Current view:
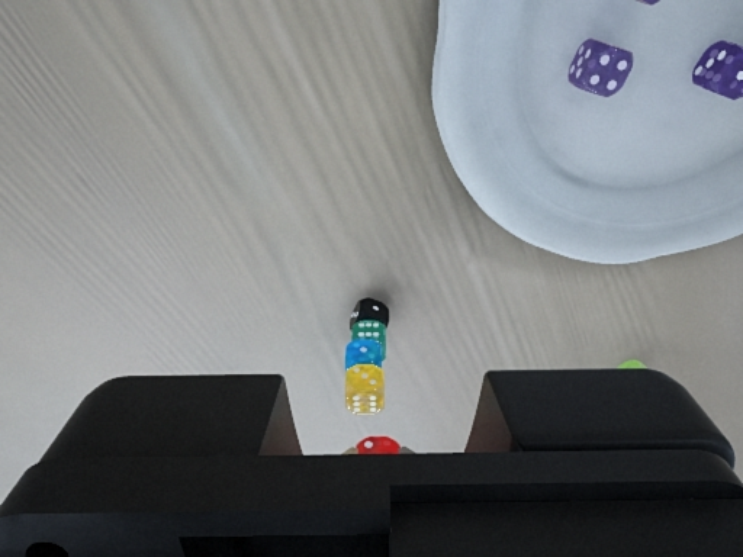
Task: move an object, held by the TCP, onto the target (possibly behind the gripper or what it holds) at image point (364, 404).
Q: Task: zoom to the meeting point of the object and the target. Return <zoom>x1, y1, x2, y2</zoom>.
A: <zoom>290, 360, 440, 510</zoom>
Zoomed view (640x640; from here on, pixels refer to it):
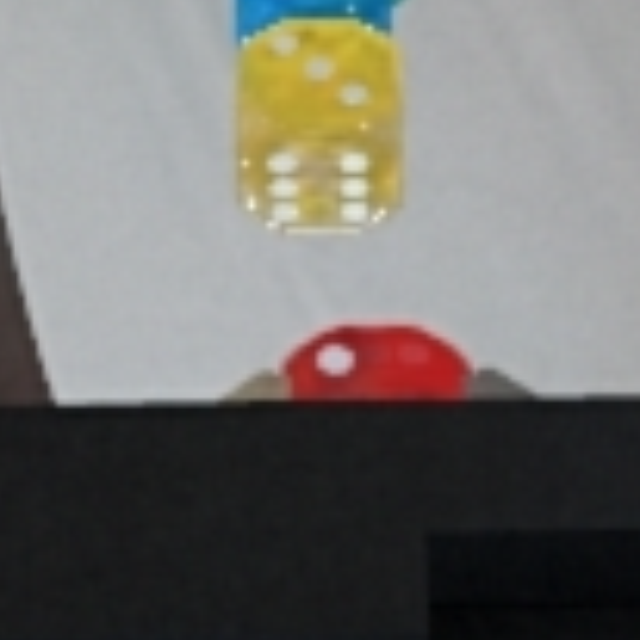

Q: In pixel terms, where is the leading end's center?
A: (374, 380)

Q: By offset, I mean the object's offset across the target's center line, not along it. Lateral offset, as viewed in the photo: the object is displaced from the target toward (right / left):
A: Right

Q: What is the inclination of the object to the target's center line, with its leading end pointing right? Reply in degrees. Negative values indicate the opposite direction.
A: 0

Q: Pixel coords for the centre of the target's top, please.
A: (319, 188)

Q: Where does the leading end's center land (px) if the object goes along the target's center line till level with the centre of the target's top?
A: (372, 186)

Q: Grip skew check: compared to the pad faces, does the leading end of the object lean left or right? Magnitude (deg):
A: Hard to tell from this view: probably between 23° left and 40° right. I'd look again from closer, or from another side.
